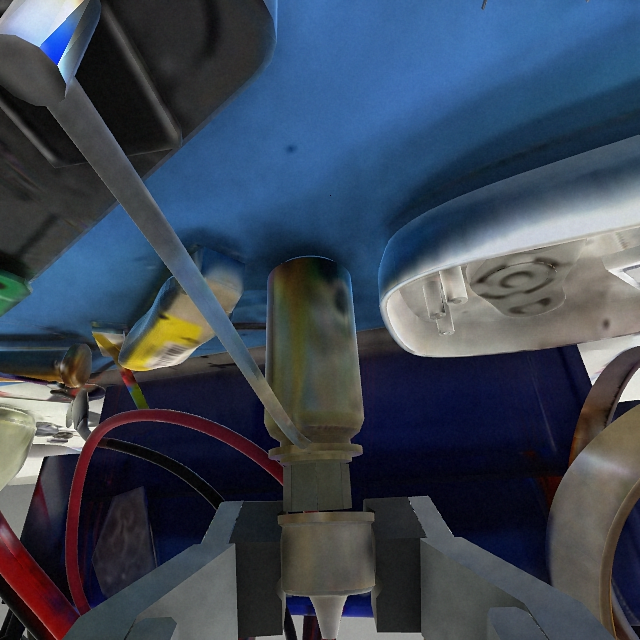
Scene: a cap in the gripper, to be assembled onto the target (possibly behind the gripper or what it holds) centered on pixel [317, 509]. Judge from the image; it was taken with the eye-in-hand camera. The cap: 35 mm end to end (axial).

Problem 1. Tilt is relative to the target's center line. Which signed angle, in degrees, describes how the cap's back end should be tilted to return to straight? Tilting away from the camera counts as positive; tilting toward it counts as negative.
+5.1°

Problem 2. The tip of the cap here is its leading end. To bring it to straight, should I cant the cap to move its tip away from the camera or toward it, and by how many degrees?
Tip toward the camera, 5.1°

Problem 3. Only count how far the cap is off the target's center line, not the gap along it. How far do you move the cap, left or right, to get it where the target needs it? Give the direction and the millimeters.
2 mm left

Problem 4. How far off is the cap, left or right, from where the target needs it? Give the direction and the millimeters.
2 mm right

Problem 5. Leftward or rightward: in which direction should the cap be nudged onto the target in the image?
Leftward
